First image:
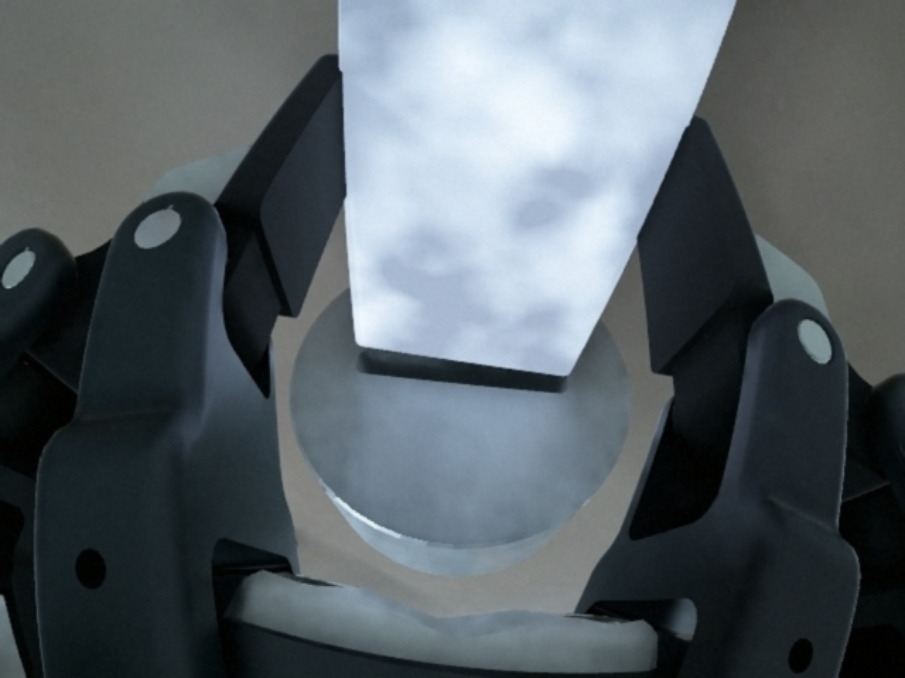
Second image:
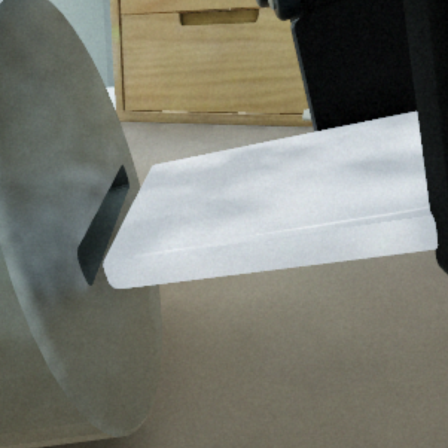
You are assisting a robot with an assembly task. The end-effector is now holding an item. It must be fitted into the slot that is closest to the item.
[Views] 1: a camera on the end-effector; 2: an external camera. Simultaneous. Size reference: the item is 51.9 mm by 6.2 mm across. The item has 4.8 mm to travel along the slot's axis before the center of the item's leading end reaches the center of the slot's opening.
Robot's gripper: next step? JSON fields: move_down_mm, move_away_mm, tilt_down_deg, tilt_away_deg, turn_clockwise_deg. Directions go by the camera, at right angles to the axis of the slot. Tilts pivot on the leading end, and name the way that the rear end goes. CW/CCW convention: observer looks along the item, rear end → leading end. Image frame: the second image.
{"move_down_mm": -1.9, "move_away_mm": -0.5, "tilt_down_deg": -3, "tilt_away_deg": 4, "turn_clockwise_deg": 0}
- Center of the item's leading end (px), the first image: [463, 354]
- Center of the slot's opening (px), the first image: [461, 372]
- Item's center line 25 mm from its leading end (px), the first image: [479, 280]
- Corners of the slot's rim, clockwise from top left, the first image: [360, 349], [567, 370], [568, 394], [354, 372]
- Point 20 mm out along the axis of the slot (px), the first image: [464, 320]
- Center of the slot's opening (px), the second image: [111, 208]
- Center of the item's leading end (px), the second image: [134, 211]
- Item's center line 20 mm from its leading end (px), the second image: [227, 195]
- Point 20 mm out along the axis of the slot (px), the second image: [201, 186]
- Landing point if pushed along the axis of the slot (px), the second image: [113, 216]
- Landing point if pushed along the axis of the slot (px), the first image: [463, 365]
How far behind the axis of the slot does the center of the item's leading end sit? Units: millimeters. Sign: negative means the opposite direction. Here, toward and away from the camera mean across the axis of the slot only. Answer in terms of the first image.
2
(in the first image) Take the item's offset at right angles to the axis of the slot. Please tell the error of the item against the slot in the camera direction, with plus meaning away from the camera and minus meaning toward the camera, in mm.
+2 mm
